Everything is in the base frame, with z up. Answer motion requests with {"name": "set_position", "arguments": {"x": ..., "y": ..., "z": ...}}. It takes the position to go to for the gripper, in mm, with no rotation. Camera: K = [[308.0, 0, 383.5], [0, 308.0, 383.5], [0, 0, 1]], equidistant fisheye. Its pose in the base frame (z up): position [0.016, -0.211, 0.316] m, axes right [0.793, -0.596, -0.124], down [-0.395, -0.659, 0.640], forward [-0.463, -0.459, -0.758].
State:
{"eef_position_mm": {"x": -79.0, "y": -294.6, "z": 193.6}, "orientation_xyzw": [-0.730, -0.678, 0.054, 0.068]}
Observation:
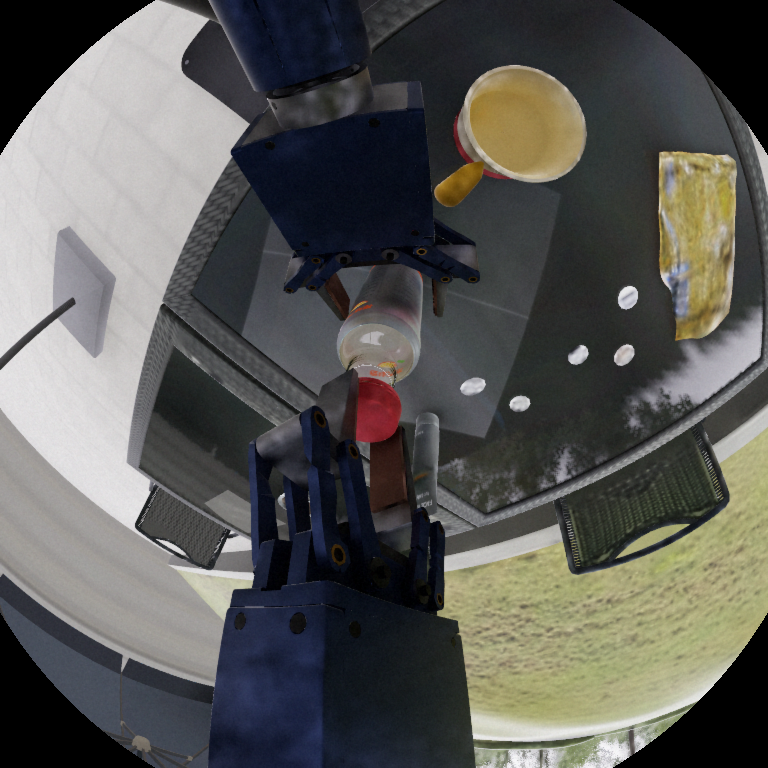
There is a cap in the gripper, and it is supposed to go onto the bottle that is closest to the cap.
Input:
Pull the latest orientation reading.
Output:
[-0.730, -0.678, 0.054, 0.068]
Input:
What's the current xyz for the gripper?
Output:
{"x": -79.0, "y": -294.6, "z": 193.6}
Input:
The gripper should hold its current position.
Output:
{"name": "set_position", "arguments": {"x": -79.0, "y": -294.6, "z": 193.6}}
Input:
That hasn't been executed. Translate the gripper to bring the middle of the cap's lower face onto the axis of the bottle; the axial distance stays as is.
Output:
{"name": "set_position", "arguments": {"x": -78.5, "y": -291.2, "z": 193.6}}
